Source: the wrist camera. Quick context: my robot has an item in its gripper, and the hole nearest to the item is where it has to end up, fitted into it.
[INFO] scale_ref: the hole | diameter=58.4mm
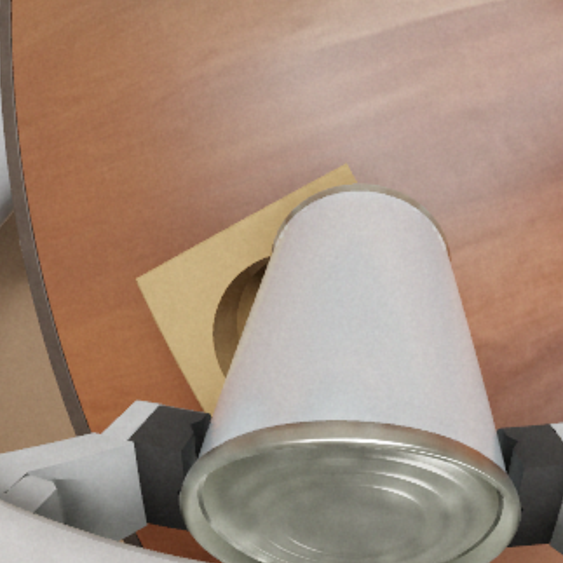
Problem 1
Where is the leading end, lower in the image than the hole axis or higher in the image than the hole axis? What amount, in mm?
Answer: higher, 25.1 mm
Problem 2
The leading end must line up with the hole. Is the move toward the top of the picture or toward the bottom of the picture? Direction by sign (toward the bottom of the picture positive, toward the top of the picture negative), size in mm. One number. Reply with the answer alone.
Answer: 25.1
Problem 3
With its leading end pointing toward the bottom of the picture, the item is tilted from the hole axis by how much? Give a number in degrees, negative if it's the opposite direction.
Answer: -27
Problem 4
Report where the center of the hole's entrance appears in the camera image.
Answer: (297,340)
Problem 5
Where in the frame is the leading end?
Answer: (360,267)
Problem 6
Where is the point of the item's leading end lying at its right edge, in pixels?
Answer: (449,266)
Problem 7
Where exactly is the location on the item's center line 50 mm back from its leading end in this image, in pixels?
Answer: (355,383)
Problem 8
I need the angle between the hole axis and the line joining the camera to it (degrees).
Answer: 14°
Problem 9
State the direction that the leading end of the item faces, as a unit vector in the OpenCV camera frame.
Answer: [0.02, -0.34, 0.94]
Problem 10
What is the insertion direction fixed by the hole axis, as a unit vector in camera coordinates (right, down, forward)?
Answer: [0.02, 0.12, 0.99]
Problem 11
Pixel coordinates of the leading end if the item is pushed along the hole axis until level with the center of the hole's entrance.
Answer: (361,265)
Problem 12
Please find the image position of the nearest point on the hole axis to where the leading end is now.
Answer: (291,347)
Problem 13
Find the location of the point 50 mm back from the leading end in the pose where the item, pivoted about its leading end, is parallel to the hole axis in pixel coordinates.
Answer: (355,280)
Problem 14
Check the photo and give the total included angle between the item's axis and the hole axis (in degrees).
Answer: 27°
